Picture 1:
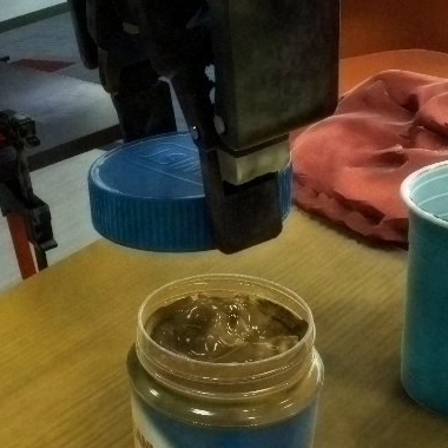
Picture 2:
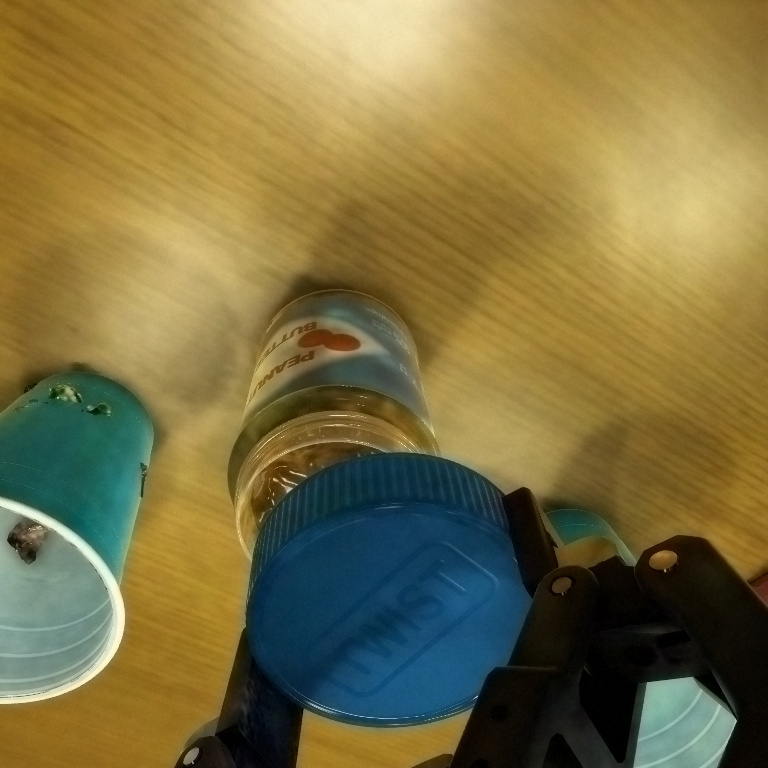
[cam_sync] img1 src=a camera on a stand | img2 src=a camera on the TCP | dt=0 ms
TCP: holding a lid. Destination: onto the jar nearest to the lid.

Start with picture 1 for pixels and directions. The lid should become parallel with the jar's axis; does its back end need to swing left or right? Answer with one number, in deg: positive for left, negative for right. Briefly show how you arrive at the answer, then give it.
Leading end at [186, 208]
10 mm back along its center line: [185, 184]
If it were straight, that would be at [186, 184]
The difference has a component of 0.5 px left
At about 2.79 px/mm, that's 0.5 / 2.79 = 0.2 mm
Its back end leans asin(0.2 / 10) = 1° that way, so its leading end points right
Final answer: -1

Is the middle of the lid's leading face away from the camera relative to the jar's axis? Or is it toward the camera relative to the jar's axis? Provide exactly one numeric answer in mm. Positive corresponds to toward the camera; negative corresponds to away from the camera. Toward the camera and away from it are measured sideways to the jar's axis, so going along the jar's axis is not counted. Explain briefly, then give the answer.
Picture 1: leading end at [186, 208], jar at [221, 314]
Picture 2: leading end at [392, 570], jar at [336, 524]
Let g be the gap along the axis, d the offset away from picture 1's camera, and s the offset to the right in picture 1
s ≈ -13.1 mm
In picture 1 it looks 40.1 mm out along the axis: 0.83 g + 0.55 d + 0.02 s = 40.1
In picture 2 it looks 14.5 mm across the axis (right is positive): 0.99 d + 0.12 s = 14.5
Solving: g = 37.9 mm, d = 16.2 mm
Final answer: -16.2

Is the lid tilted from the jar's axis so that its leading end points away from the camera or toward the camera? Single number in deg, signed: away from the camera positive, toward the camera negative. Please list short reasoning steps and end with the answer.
If it were straight, the lid would be seen about 65° from end-on
It's seen about 66° from end-on
Its back end leans 66 - 65 = 1° away from the camera, so its leading end points toward the camera
Final answer: -1
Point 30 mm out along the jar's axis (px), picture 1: [223, 245]
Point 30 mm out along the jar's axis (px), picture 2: [336, 592]
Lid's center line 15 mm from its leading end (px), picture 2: [396, 612]
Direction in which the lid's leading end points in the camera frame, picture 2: [-0.06, -0.44, 0.90]
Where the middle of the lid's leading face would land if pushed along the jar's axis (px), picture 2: [384, 485]
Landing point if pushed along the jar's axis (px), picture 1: [187, 292]

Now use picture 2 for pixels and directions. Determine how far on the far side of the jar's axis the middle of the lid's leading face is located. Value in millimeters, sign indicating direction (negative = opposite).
-14.1

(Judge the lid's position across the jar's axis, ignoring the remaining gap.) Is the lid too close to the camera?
Yes.
